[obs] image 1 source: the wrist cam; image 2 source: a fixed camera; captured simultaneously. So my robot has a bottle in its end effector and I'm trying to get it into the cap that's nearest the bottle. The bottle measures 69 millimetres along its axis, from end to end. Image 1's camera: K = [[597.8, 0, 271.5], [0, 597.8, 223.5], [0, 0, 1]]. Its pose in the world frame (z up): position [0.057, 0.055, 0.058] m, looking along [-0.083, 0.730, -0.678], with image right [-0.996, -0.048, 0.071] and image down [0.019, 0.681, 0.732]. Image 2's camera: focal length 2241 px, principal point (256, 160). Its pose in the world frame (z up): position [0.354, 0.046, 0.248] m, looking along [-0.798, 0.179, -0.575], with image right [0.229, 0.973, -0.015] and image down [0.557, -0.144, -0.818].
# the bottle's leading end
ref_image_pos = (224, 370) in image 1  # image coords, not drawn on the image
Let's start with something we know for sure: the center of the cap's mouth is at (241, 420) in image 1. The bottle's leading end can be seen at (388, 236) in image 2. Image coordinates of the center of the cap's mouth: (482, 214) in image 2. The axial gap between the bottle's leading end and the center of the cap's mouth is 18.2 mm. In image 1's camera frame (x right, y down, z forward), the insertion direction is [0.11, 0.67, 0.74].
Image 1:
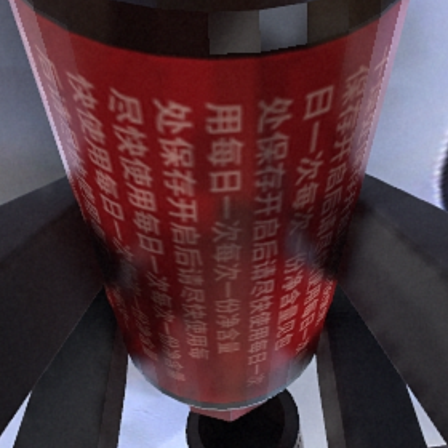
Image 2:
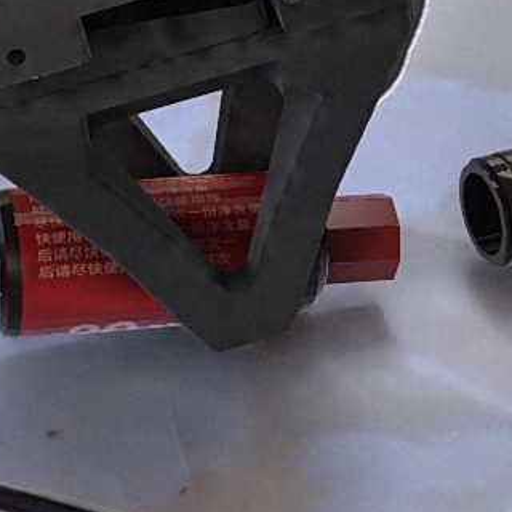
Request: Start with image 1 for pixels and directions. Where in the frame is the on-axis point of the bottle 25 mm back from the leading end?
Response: (222, 281)

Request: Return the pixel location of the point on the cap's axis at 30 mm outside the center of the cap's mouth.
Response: (209, 325)

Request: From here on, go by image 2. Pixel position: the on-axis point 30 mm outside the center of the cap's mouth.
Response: (325, 254)

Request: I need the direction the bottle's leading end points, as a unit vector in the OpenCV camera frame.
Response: [0.97, -0.06, 0.24]

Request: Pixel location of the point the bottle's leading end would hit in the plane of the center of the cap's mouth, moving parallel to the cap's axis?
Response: (482, 211)

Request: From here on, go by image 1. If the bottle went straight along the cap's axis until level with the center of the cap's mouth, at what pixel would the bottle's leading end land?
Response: (242, 422)

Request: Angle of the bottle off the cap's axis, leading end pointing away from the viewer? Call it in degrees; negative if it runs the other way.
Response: +8

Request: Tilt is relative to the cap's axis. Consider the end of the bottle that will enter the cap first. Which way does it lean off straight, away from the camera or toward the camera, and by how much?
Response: Away from the camera, 8°

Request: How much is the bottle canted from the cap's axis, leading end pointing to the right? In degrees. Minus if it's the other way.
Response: -7
